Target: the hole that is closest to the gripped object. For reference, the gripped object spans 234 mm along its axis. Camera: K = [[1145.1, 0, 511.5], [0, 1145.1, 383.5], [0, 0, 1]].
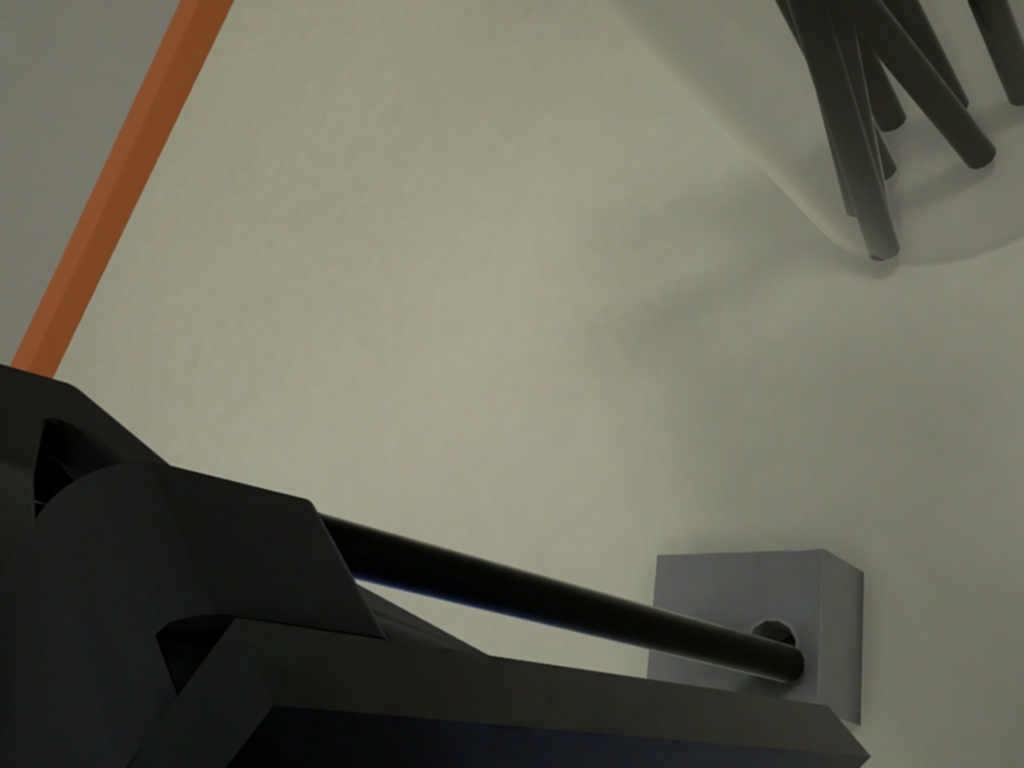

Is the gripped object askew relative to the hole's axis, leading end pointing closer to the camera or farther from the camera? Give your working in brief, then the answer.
If it were straight, the gripped object would be seen about 27° from end-on
It's seen about 32° from end-on
Its rear end leans 32 - 27 = 5° farther from the camera, so its leading end points closer to the camera
So: closer
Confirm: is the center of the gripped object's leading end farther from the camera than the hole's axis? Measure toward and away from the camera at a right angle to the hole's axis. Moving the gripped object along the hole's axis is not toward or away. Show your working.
Leading end at [788, 663], hole at [770, 647]
Gap along the axis ≈ 2.9 mm
Pushed straight in, it lands at [793, 666]
Its miss has a component of 27.9 px closer to the camera
Scale that way ≈ 3.83 px/mm
Offset = 27.9 / 3.83 = 7.3 mm
So: no
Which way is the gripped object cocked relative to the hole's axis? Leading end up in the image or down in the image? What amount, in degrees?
4° up
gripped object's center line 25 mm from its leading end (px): [729, 648]
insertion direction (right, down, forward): [0.61, 0.35, 0.71]
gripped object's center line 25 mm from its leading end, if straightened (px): [738, 643]
